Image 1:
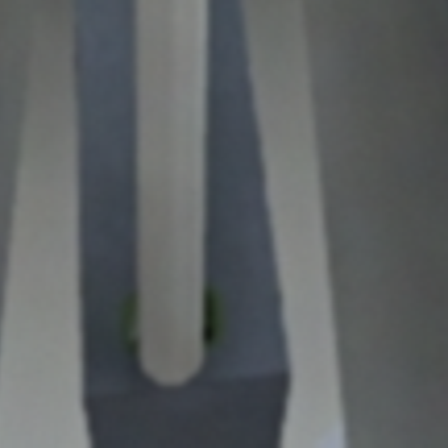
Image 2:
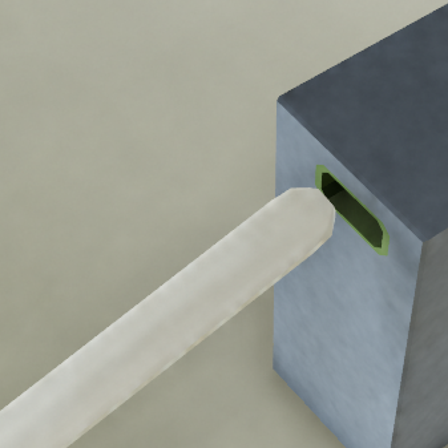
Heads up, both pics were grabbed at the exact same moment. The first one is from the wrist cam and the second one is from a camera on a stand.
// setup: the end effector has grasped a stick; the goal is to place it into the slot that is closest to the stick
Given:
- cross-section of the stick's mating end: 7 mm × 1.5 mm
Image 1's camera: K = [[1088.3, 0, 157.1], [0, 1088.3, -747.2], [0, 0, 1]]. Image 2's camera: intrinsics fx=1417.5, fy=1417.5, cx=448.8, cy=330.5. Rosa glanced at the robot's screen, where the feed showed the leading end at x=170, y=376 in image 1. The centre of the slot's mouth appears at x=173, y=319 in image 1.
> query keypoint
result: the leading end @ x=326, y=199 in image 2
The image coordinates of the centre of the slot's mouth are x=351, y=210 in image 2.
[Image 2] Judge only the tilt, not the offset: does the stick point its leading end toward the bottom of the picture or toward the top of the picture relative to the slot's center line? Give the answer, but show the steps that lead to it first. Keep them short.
Leading end at x=326, y=199
30 mm back along its center line: x=88, y=385
If it were straight, that would be at x=74, y=351
The difference has a component of 36.7 px toward the bottom of the picture
At about 10.55 px/mm, that's 36.7 / 10.55 = 3.5 mm
Its rear end leans asin(3.5 / 30) = 7° that way, so its leading end points toward the top of the picture
=> Up

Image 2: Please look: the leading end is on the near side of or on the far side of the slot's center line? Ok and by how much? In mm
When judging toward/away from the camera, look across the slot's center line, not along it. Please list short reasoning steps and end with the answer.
Image 2: leading end at x=326, y=199, slot at x=351, y=210
Image 1: leading end at x=170, y=376, slot at x=173, y=319
Let g be the gap along the axis, d the offset away from image 2's camera, and s the offset downward in image 2
s ≈ -2.2 mm
In image 2 it looks 1.6 mm out along the axis: 0.9 g + 0.43 d = 1.6
In image 1 it looks -4.6 mm out along the axis: 0.23 g + 0.87 d + 0.44 s = -4.6
Solving: g = 4.3 mm, d = -5.3 mm
=> Near side, 5.3 mm

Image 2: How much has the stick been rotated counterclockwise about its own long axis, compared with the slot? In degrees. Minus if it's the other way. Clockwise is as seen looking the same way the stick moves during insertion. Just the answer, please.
-5

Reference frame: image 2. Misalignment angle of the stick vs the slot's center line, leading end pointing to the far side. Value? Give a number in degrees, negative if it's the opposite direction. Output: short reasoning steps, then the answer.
If it were straight, the stick would be seen about 65° from end-on
It's seen about 81° from end-on
Its rear end leans 81 - 65 = 16° to the far side, so its leading end points to the near side
=> -16
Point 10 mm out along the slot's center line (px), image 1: x=172, y=290
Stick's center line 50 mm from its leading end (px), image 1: x=171, y=27
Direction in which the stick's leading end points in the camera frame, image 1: [0.00, 0.97, 0.26]
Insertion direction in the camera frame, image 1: [0.02, 0.85, 0.53]
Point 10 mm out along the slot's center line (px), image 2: x=277, y=255
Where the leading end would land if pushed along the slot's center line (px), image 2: x=359, y=180
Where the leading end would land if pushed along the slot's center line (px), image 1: x=171, y=387

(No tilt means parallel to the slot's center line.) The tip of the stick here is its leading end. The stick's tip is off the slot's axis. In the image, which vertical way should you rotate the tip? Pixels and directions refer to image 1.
Up

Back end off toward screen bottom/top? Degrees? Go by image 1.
Toward screen top, 17°
